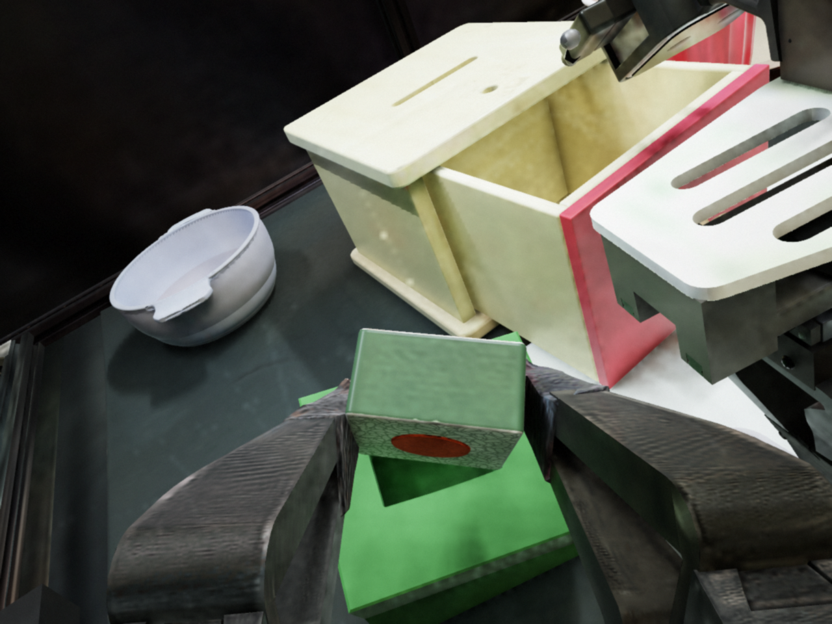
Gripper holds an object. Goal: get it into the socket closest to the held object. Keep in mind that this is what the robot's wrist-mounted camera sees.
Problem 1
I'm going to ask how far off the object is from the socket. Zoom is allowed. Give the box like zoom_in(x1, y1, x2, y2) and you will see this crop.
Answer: zoom_in(340, 340, 570, 570)
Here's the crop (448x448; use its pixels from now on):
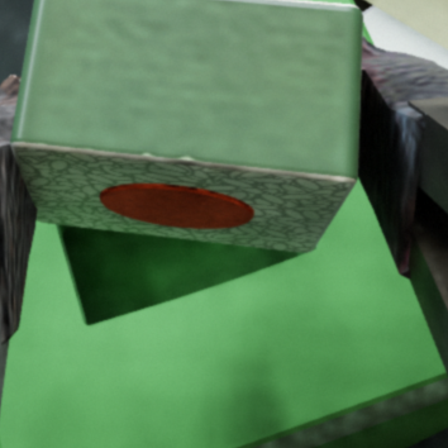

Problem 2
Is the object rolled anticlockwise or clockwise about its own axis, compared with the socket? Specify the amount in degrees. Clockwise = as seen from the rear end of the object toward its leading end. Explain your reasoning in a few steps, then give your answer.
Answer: Across its leading end, its midline runs from [46, 146] to [316, 175]
Matched to the socket, that would run from [49, 202] to [307, 119]
So it's rolled about 24° clockwise
Final answer: Clockwise, 24 degrees

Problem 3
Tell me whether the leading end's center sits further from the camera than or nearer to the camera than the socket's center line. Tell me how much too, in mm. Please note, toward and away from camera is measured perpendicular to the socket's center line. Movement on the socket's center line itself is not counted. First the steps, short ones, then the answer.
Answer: Leading end at [180, 160], socket at [181, 220]
Gap along the axis ≈ 29.5 mm
Pushed straight in, it lands at [182, 221]
Its miss has a component of 1.7 px nearer to the camera
Scale that way ≈ 6.18 px/mm
Offset = 1.7 / 6.18 = 0.3 mm
Final answer: Nearer, 0.3 mm

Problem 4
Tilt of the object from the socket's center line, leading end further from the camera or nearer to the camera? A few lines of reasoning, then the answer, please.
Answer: If it were straight, the object would be seen about 19° from end-on
It's seen about 15° from end-on
Its rear end leans 19 - 15 = 4° nearer to the camera, so its leading end points further from the camera
Final answer: Further

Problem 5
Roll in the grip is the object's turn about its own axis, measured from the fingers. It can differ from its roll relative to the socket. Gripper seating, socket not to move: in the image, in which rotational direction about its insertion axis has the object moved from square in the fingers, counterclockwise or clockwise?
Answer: Clockwise

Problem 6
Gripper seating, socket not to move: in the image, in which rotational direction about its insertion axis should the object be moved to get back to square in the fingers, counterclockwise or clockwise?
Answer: Counterclockwise

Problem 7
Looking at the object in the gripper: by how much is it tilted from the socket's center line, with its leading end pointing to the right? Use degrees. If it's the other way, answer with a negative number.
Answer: -1

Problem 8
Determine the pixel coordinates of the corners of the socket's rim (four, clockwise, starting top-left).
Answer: [46, 191], [268, 119], [321, 249], [85, 329]

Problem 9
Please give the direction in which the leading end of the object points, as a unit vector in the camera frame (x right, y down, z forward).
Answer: [0.01, 0.43, 0.90]

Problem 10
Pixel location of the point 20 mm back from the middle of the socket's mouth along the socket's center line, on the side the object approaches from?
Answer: [180, 180]
